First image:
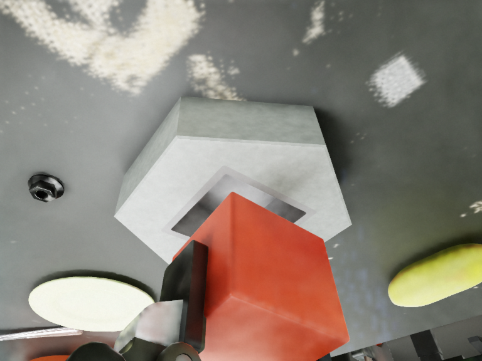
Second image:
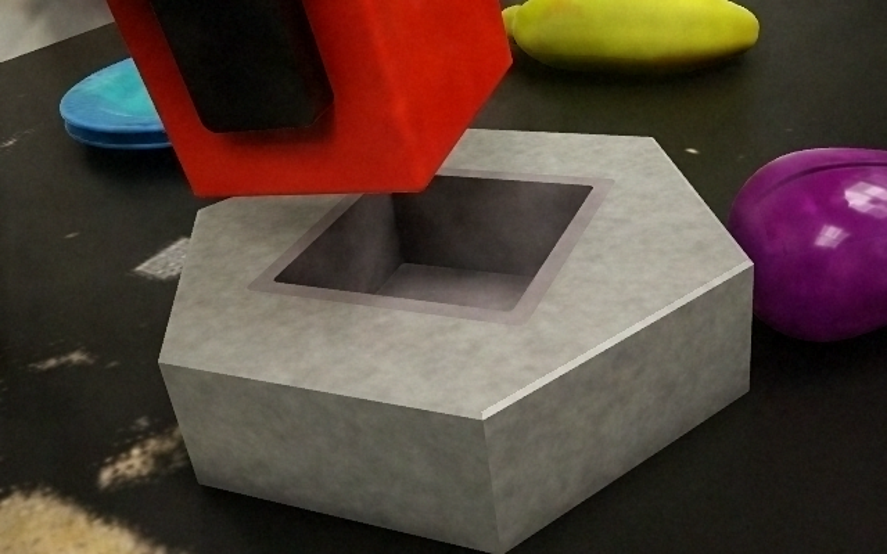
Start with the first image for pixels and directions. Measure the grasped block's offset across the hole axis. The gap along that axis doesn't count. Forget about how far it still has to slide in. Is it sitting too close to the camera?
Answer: Yes
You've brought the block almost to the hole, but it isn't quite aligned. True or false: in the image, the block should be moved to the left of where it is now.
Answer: True
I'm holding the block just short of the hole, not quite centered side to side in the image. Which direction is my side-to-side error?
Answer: Rightward.
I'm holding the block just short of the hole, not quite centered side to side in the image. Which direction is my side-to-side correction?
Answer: Leftward.
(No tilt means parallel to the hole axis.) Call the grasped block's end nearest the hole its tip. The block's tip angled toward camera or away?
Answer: away
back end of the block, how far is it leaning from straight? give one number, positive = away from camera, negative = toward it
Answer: -8.0°
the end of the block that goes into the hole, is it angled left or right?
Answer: right
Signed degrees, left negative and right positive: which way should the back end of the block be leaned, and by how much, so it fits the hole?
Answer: +1.8°
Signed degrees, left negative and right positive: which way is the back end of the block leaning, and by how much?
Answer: -1.8°
